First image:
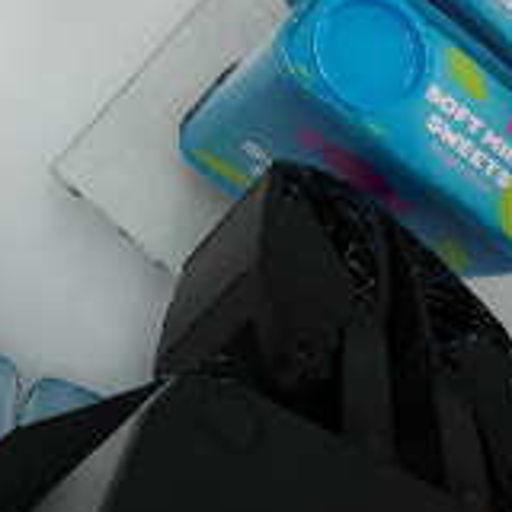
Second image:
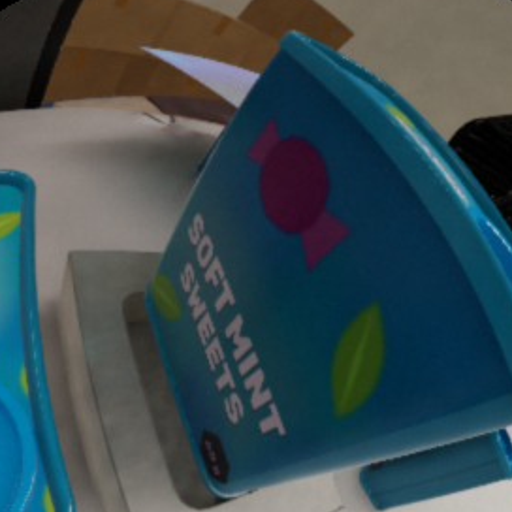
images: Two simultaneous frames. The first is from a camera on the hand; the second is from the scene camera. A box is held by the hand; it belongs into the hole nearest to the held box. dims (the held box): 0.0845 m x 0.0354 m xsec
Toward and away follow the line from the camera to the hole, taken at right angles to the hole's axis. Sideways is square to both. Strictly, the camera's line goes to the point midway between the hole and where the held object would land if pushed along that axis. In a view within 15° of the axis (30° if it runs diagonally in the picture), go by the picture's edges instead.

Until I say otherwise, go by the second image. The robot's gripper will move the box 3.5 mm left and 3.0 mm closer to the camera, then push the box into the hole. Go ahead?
No. Swing the box's back end 8° farther from the camera, pivoting on its leading end. Then make that move, and push it straight in.
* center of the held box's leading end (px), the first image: (302, 185)
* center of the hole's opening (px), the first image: (304, 178)
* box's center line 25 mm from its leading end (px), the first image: (331, 172)
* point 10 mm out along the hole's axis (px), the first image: (314, 177)
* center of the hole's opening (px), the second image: (193, 385)
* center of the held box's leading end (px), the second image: (215, 375)
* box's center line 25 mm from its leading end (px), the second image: (246, 344)
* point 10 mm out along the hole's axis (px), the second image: (204, 372)
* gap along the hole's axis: 9.2 mm
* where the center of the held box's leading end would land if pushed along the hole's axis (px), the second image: (204, 386)
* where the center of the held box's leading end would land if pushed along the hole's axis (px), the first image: (293, 185)
